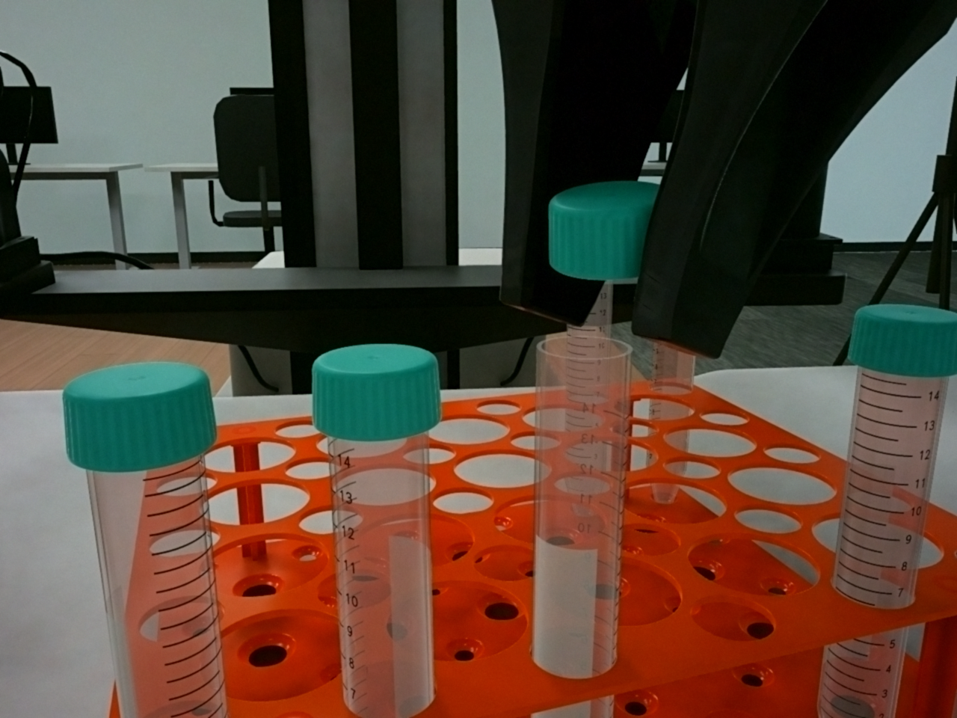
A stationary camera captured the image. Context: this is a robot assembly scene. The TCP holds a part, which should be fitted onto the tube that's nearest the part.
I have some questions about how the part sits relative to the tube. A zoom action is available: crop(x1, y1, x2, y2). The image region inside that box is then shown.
crop(440, 170, 750, 480)
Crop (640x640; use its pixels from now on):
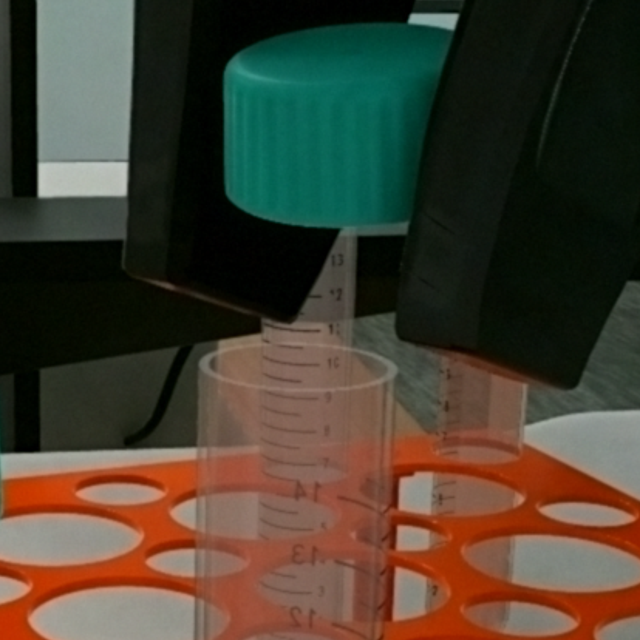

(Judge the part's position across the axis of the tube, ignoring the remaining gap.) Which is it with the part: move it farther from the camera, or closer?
Move it farther from the camera, 4 mm.

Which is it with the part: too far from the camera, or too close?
Too close to the camera, 4 mm.

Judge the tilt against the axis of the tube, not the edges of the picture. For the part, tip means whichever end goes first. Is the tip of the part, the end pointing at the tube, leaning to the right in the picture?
Yes

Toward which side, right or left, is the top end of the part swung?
left

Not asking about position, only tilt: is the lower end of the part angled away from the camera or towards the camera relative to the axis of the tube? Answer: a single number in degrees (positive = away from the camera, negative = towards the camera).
+11

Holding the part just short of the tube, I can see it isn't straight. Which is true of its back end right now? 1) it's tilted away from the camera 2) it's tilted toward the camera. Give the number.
2
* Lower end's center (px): (358, 182)
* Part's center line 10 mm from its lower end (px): (353, 60)
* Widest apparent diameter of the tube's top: 197 px
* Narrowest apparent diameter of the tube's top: 48 px
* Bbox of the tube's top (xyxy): [200, 342, 397, 391]
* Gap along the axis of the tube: 16 mm
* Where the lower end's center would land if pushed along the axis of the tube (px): (349, 379)
